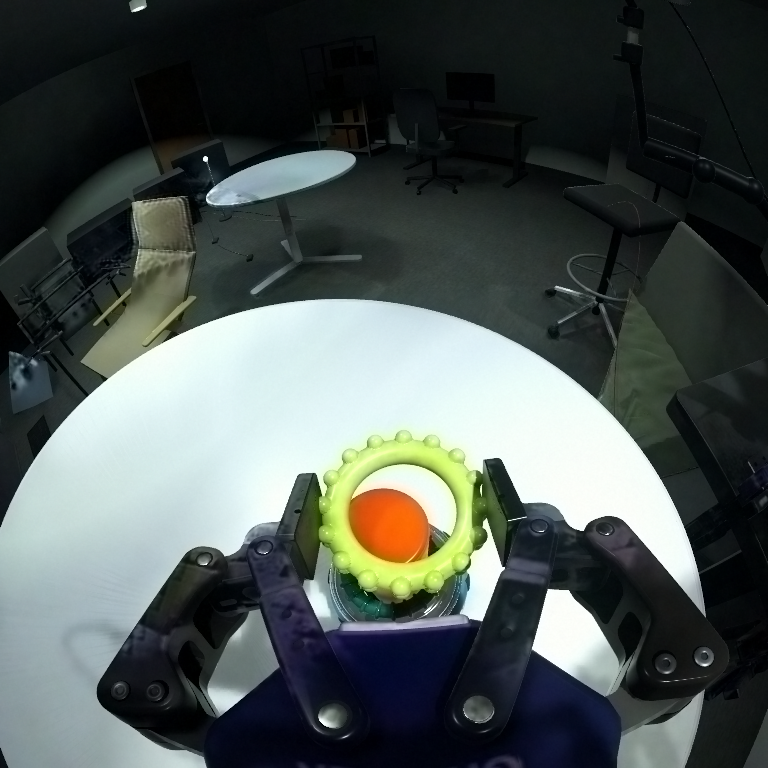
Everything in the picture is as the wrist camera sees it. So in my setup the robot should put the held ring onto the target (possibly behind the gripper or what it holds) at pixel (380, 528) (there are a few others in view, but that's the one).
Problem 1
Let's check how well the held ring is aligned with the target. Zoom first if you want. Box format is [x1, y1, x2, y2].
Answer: [270, 420, 490, 640]
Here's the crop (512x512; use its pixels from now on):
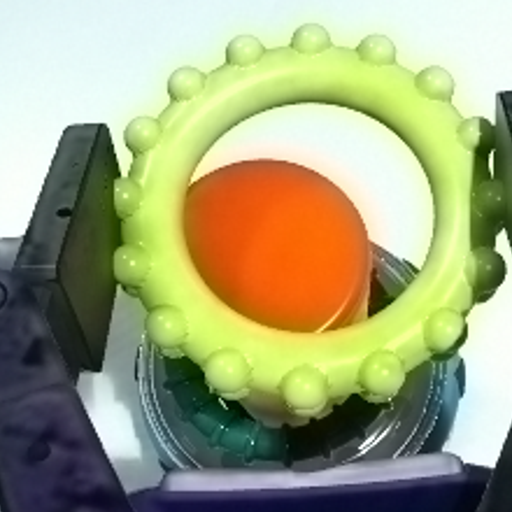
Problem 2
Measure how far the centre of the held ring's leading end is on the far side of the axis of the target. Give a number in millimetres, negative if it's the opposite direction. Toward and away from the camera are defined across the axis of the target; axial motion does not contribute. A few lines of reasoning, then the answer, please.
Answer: Bottom at (309, 225), target at (257, 253)
Gap along the axis ≈ 5.6 mm
Pushed straight on, it lands at (311, 236)
Its miss has a component of 4.3 px further from the camera
Scale that way ≈ 5.17 px/mm
Offset = 4.3 / 5.17 = 0.8 mm
Answer: 0.8
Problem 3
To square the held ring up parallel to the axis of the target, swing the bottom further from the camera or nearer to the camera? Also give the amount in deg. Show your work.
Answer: Bottom at (309, 225)
10 mm back along its center line: (307, 208)
If it were straight, that would be at (306, 204)
The difference has a component of 3.5 px nearer to the camera
At about 5.6 px/mm, that's 3.5 / 5.6 = 0.6 mm
Its back end leans asin(0.6 / 10) = 3° that way, so its bottom points further from the camera
Answer: Nearer, 3 degrees
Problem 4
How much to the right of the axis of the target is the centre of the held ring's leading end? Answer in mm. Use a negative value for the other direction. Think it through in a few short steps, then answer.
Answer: Bottom at (309, 225), target at (257, 253)
Gap along the axis ≈ 5.6 mm
Pushed straight on, it lands at (311, 236)
Its miss has a component of 56.1 px to the right
Scale that way ≈ 5.62 px/mm
Offset = 56.1 / 5.62 = 10.0 mm
Answer: 10.0
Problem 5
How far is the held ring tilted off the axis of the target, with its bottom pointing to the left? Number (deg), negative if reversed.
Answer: 0
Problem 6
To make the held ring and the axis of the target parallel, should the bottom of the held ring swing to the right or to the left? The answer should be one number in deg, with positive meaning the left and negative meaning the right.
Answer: 0
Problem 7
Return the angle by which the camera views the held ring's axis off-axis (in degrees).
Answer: 17 degrees
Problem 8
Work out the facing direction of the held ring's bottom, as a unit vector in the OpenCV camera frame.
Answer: [0.08, 0.60, 0.80]
